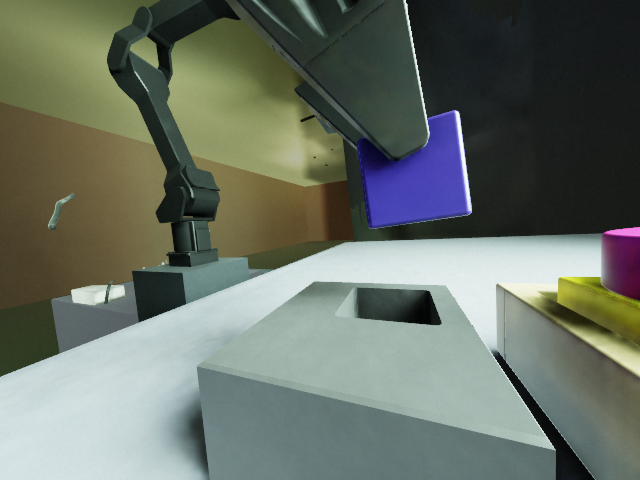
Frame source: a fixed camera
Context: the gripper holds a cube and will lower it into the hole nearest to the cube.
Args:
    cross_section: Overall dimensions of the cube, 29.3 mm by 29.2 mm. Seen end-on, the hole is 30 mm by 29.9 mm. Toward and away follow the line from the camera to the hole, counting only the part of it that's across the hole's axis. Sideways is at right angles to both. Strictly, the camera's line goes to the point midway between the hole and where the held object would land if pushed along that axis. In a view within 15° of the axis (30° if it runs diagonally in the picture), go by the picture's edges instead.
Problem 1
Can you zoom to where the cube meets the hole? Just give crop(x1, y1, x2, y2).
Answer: crop(280, 50, 590, 360)
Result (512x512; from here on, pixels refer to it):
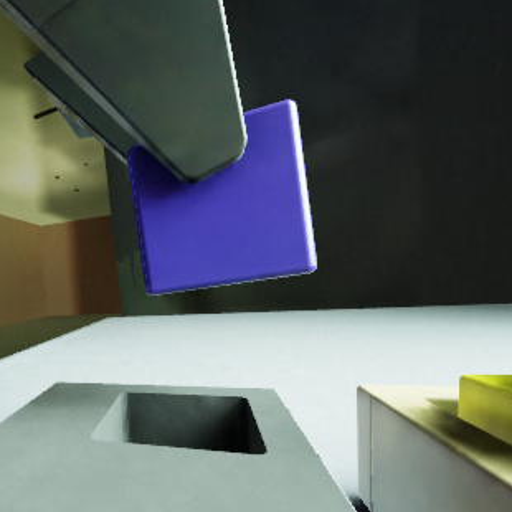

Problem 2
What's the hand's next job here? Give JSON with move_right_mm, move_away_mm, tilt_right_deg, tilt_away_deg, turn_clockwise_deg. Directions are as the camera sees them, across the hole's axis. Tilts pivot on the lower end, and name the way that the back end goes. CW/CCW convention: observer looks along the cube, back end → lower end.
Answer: {"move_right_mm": -10.3, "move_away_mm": -8.8, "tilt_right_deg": 5, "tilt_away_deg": -1, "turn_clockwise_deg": 0}

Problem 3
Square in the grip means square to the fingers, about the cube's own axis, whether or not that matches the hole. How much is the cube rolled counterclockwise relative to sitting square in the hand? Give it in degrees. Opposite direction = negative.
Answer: -2

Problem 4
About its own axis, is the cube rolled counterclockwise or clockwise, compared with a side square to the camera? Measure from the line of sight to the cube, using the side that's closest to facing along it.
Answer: counterclockwise
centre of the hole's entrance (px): [176, 415]
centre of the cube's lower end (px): [221, 285]
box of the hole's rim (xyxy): [87, 391, 269, 456]
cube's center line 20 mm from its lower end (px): [209, 194]
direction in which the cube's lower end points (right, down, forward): [0.14, 0.99, 0.02]
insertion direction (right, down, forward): [0.07, 0.99, 0.07]
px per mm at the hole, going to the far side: 1.7
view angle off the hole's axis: 70°
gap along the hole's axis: 26.7 mm
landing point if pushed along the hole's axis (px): [226, 404]
